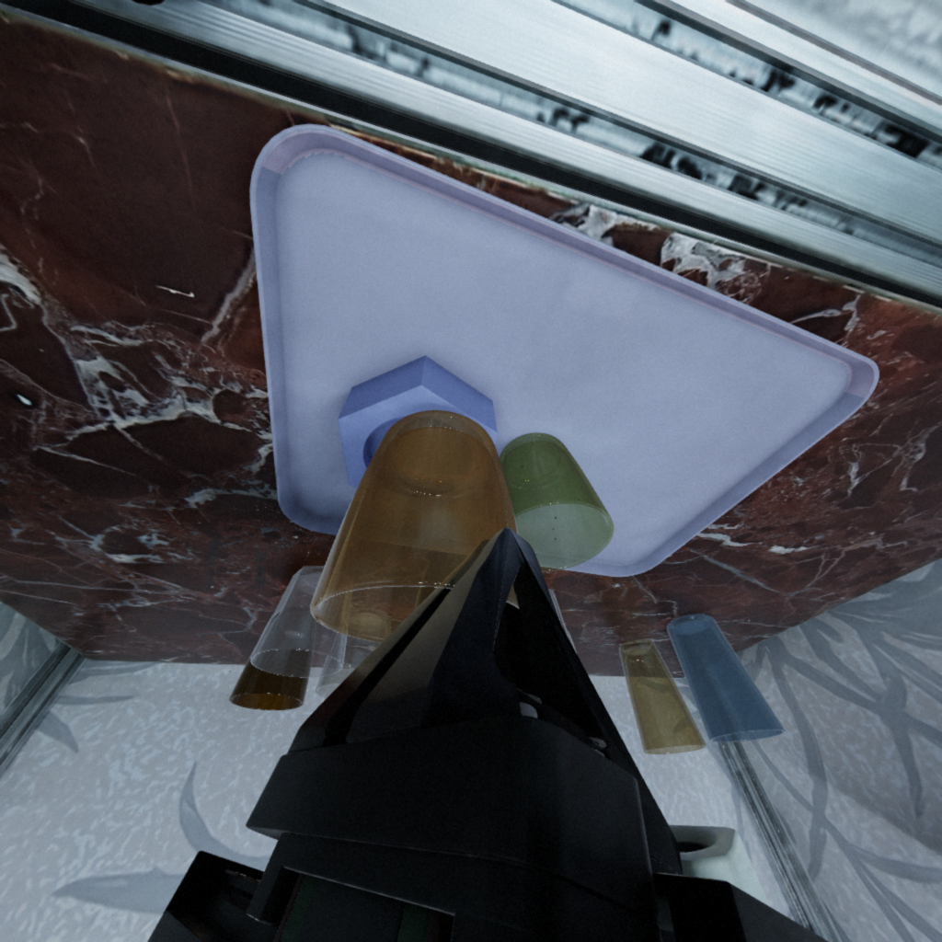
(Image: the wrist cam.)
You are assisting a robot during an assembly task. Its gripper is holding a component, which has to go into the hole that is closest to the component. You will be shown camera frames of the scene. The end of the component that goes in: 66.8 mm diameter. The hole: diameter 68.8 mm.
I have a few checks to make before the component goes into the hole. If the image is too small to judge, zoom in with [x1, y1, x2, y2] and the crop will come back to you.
[220, 300, 620, 700]
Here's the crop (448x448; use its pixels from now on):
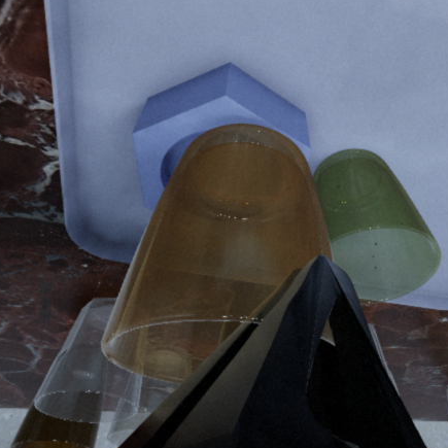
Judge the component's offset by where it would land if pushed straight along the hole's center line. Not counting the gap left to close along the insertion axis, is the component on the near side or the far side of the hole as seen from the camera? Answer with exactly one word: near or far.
near
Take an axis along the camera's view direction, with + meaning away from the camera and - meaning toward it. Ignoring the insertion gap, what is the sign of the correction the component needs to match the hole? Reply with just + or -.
+
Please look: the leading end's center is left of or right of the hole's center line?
right
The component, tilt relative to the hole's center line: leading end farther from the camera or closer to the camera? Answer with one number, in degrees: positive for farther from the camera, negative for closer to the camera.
-7
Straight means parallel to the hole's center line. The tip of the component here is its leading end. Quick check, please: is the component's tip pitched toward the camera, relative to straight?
Yes
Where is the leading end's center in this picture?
[246, 167]
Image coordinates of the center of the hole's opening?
[222, 180]
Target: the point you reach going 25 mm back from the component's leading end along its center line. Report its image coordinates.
[242, 207]
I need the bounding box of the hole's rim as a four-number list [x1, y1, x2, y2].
[160, 129, 282, 221]
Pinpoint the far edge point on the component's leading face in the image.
[242, 203]
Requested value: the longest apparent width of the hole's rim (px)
123
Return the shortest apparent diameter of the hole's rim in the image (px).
90
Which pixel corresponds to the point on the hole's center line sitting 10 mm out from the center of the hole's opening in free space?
[221, 192]
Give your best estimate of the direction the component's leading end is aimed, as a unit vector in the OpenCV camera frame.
[0.01, -0.77, 0.64]
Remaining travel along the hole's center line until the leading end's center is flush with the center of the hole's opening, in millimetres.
15 mm
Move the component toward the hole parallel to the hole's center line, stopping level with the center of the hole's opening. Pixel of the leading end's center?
[247, 149]
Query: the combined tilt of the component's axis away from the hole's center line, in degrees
8
